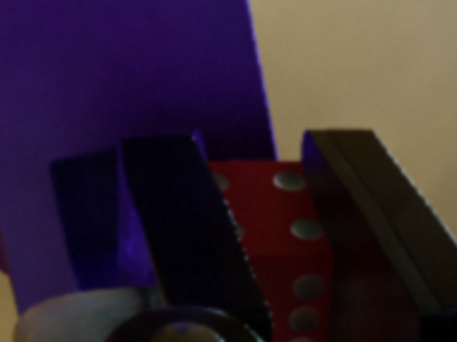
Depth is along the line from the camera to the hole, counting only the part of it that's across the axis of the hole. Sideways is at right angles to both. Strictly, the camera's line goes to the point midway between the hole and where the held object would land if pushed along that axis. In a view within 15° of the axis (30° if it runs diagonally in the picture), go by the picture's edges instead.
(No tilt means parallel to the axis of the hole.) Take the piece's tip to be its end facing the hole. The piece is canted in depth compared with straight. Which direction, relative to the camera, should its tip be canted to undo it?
Away from the camera

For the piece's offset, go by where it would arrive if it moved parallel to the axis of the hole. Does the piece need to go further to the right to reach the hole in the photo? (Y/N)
N

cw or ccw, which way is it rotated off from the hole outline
cw
